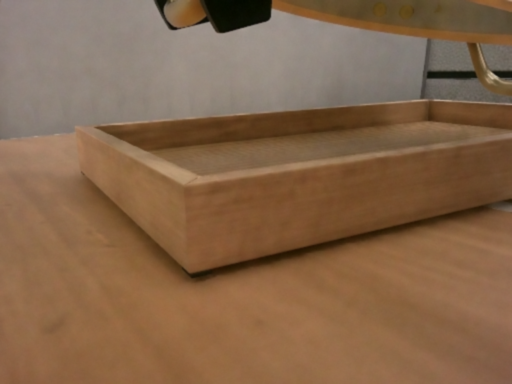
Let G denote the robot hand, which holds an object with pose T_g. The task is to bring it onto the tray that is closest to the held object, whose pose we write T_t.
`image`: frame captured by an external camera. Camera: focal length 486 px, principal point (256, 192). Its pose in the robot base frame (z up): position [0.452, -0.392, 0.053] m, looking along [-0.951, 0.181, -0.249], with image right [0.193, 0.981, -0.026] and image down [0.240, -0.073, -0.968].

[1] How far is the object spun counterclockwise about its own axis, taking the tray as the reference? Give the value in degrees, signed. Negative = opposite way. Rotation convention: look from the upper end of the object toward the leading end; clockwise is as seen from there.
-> -7.0

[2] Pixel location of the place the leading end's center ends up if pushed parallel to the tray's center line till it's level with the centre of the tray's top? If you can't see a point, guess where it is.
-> (369, 119)

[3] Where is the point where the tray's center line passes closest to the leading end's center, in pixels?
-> (370, 67)

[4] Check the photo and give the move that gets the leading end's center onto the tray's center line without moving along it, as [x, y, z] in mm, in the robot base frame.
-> [1.8, -1.1, 0.0]

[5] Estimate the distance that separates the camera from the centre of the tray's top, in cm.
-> 25.5 cm

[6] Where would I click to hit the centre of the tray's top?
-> (368, 119)

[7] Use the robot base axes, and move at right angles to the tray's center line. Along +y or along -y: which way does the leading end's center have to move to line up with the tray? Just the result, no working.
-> -y

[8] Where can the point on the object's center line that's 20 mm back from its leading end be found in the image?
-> (381, 25)

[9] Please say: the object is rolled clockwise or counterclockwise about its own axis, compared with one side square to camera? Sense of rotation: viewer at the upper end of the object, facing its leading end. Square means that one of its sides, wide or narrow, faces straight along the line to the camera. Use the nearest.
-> counterclockwise

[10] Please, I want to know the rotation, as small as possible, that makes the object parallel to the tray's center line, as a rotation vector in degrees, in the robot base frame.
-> [12, -3, 0]

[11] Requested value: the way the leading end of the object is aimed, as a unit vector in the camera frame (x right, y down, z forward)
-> [-0.18, 0.95, 0.26]

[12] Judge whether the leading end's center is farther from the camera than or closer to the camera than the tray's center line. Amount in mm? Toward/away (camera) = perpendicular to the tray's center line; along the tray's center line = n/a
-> Unclear from this view: somewhere between 6.0 mm closer and 13.0 mm farther. I'd look again from closer, or from another side.

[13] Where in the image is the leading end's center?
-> (371, 67)

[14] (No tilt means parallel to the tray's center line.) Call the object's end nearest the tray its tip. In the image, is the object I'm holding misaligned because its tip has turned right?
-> No
